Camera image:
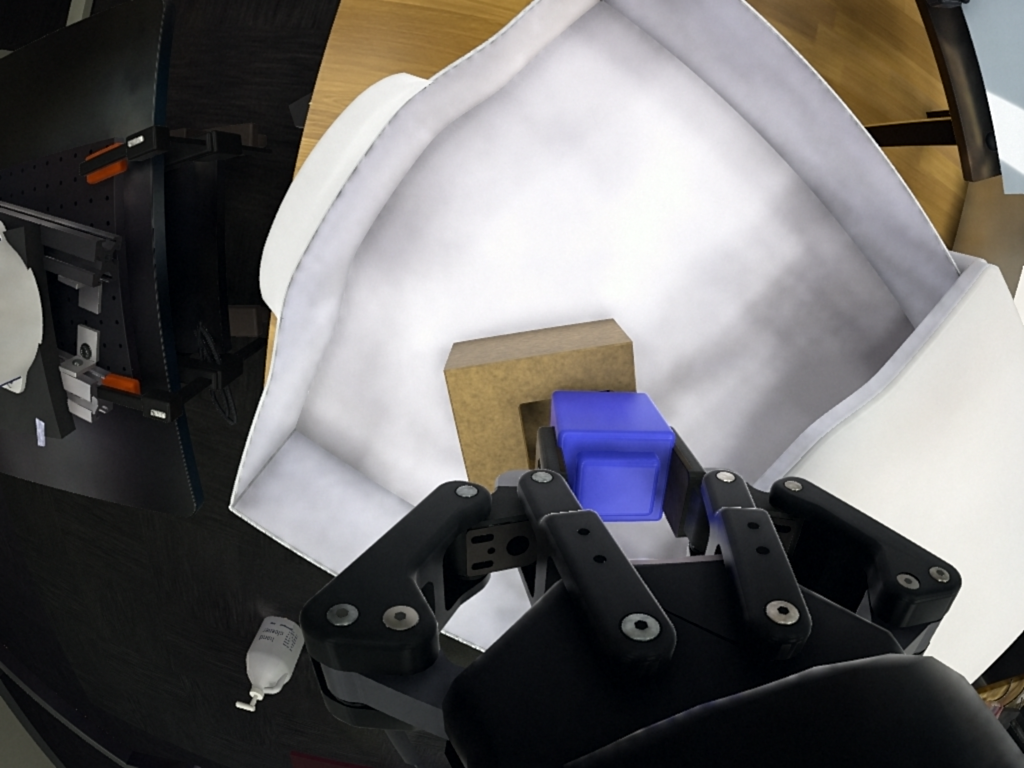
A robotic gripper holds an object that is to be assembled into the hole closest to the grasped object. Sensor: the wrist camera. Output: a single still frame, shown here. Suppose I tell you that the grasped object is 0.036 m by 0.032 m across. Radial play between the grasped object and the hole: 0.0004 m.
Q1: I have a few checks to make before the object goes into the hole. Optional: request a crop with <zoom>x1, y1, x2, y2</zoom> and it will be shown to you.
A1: <zoom>510, 280, 760, 530</zoom>
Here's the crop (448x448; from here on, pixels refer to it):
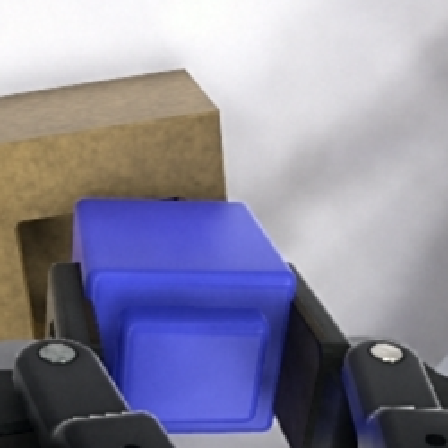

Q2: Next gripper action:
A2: Tilt the object's back end 3.1 deg to the far side, pivoting on its leading end. Turn it 10.2 deg counterclockwise, as seen from its back end. Shift the object 10.0 mm left. Then push it straight in.
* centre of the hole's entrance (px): [110, 278]
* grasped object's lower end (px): [156, 269]
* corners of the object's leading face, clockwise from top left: [75, 195], [247, 199], [230, 337], [68, 336]
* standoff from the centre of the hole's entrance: 3.1 mm
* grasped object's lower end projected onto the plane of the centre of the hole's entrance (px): [154, 263]
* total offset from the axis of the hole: 10.0 mm
